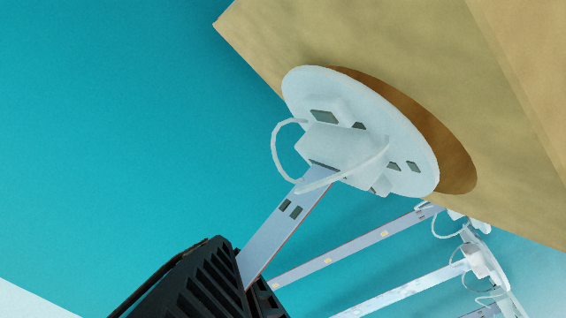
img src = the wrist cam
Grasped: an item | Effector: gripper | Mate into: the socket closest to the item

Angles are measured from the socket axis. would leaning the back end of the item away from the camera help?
yes

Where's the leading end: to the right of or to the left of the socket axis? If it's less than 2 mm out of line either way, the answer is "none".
Left

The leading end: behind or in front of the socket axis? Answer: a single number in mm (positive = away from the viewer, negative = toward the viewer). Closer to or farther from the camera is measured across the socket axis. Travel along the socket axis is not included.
1

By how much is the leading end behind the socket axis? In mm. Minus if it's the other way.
1
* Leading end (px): [356, 132]
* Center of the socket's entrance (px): [383, 134]
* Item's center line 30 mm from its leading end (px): [273, 232]
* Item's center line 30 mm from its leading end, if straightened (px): [274, 233]
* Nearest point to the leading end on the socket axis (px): [374, 145]
